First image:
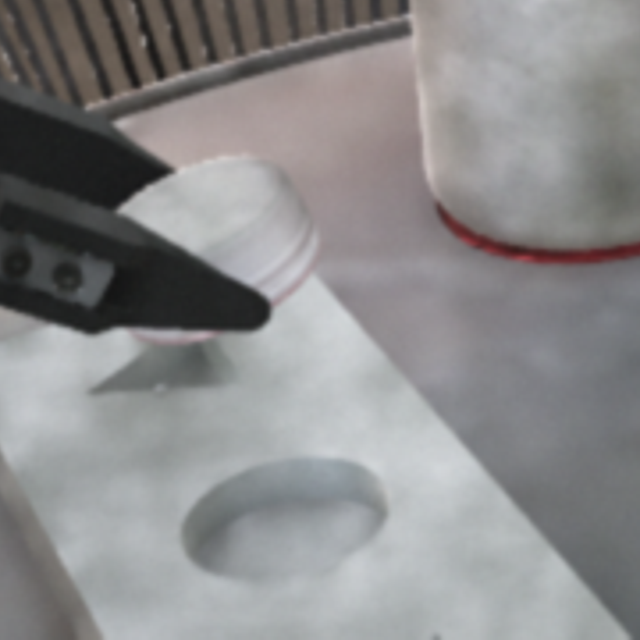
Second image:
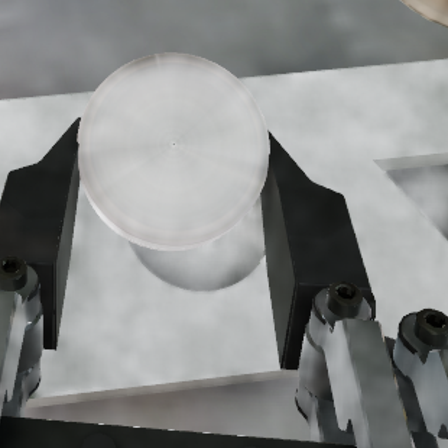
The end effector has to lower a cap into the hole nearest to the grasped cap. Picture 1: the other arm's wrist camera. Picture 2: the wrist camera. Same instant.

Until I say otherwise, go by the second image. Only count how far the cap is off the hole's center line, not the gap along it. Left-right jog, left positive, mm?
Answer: -11.2 mm
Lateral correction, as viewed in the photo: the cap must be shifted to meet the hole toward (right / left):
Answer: Right
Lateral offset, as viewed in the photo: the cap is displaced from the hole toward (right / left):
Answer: Left
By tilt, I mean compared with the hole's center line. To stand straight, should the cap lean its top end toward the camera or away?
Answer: away
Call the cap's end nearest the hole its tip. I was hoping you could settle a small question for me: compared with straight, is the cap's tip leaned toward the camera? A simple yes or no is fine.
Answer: No
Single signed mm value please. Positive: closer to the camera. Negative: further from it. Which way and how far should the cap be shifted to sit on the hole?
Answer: -6.4
